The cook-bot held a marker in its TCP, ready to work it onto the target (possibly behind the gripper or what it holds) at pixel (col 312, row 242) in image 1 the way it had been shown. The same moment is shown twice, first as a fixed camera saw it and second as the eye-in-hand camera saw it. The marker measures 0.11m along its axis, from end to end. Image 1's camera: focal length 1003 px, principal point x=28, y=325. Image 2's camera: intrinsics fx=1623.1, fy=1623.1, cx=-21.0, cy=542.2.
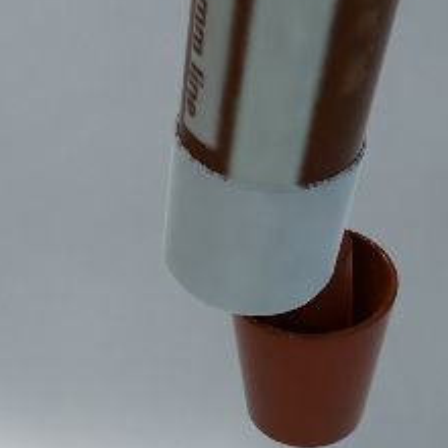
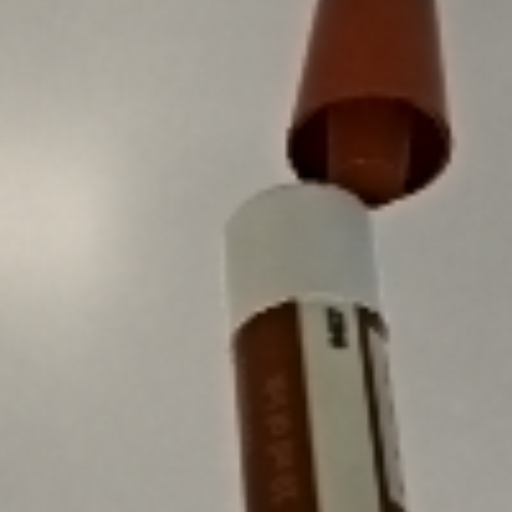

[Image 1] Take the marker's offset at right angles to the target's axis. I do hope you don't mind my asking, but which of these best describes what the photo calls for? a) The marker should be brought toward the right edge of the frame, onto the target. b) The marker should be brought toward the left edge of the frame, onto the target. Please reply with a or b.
a

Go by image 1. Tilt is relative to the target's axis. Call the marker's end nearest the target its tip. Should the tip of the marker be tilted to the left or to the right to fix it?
The tip should be tilted to the right.

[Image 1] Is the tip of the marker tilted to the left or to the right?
The tip is tilted to the left.

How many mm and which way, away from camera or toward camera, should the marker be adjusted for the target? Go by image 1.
5.7 mm away from the camera.

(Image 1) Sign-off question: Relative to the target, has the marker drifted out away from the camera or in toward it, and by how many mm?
In toward the camera, 5.7 mm
